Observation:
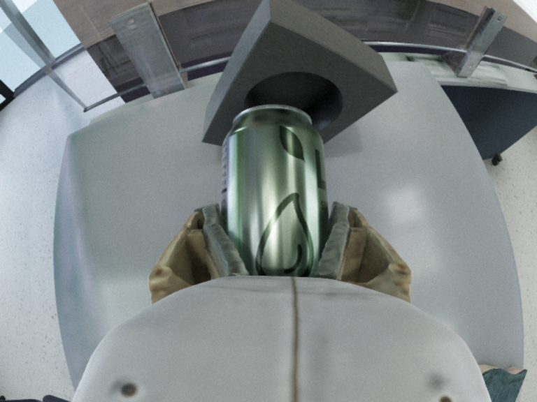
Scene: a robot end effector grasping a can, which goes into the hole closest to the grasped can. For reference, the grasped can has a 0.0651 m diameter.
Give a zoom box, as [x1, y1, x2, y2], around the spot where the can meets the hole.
[160, 30, 480, 350]
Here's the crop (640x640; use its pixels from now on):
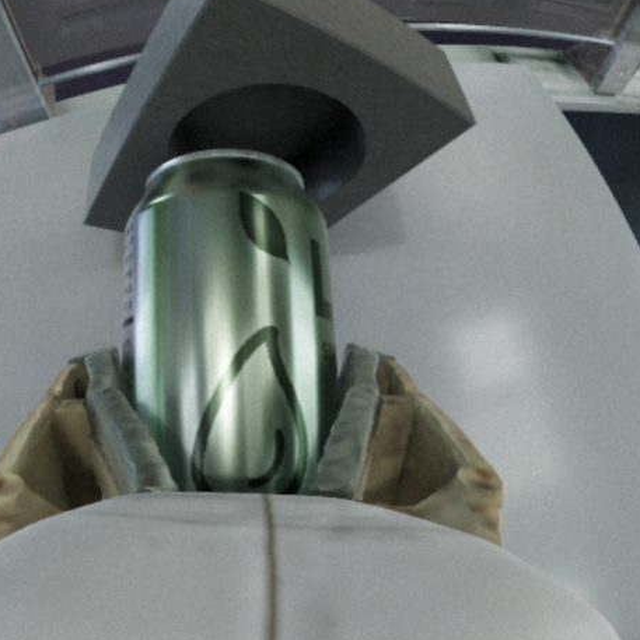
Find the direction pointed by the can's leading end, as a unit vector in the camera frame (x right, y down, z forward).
[-0.02, -0.99, 0.16]
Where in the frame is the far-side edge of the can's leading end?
(229, 220)
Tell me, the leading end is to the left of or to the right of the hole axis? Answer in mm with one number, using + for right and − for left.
-16
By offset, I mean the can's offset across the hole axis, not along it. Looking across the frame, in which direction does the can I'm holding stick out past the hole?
To the left.
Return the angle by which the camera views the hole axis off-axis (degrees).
50.1°
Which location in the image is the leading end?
(224, 189)
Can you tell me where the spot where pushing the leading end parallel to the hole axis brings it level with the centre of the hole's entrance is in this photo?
(223, 156)
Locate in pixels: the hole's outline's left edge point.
(168, 164)
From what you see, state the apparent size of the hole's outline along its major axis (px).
200 px
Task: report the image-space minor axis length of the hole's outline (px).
127 px
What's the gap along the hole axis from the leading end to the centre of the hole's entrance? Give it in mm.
15 mm
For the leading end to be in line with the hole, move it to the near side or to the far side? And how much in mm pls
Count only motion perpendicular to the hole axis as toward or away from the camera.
Far side, 2 mm
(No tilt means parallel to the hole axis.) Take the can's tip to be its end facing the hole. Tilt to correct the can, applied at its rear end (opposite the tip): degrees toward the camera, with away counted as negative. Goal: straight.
9.0°
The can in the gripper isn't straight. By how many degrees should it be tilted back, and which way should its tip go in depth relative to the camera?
9.0°, tip away from the camera
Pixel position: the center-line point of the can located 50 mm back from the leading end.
(228, 335)
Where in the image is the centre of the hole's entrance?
(267, 157)
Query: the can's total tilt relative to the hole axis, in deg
9.0°
